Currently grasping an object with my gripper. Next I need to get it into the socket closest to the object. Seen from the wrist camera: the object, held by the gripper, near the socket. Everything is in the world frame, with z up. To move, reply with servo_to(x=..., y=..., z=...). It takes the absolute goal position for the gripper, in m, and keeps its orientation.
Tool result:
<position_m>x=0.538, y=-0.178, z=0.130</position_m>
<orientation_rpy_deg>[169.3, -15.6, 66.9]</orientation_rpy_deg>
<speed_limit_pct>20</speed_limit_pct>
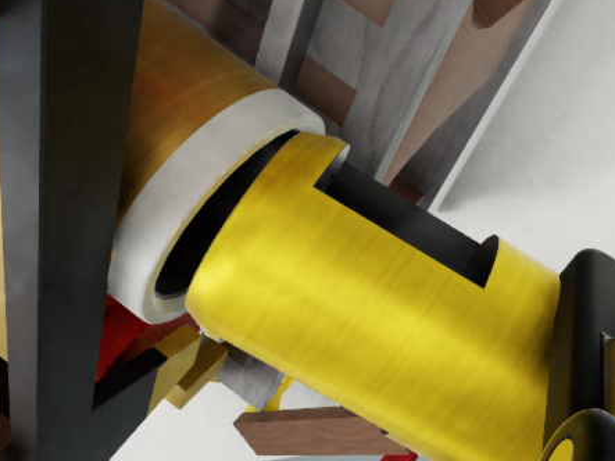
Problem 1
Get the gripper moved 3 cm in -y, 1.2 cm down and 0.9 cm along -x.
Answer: servo_to(x=0.529, y=-0.208, z=0.118)
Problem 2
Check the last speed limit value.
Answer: 20%
